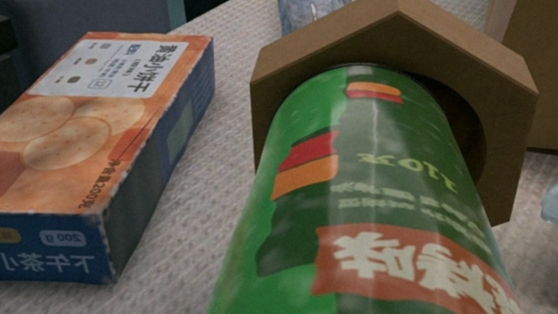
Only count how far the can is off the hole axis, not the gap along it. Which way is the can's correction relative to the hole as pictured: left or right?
Right
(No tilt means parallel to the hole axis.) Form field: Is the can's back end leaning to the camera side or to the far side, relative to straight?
The back end leans 11° to the camera side.
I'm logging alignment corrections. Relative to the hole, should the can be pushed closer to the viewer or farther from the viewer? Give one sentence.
It should be pushed farther from the viewer.
